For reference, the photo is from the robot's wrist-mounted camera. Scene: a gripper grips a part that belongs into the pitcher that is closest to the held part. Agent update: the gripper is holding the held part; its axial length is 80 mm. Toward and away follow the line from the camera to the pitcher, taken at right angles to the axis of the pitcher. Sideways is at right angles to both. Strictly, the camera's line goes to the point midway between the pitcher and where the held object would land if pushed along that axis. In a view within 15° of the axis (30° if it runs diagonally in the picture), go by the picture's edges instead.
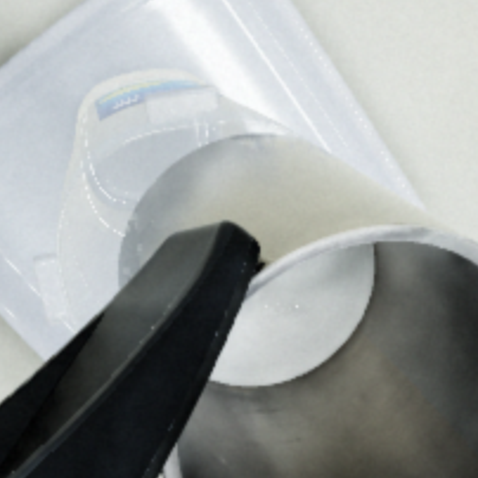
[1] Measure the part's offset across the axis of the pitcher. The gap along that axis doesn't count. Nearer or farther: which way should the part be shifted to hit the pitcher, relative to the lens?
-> Nearer

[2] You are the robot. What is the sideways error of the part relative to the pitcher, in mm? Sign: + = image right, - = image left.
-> +9.1 mm
